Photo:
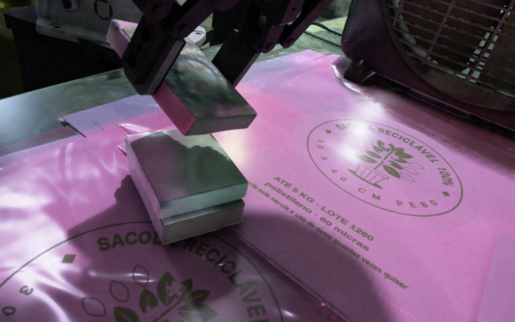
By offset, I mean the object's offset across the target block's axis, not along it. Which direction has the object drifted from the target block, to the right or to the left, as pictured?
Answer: It has drifted to the left.

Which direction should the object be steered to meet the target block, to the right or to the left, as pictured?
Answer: It should be steered to the right.

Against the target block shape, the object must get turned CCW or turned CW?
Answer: CW

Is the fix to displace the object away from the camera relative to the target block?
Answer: No

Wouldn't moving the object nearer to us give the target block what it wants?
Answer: Yes

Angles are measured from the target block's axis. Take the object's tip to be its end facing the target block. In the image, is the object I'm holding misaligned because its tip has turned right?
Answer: No

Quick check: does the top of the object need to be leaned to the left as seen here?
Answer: Yes.

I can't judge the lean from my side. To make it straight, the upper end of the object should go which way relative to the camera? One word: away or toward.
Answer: away
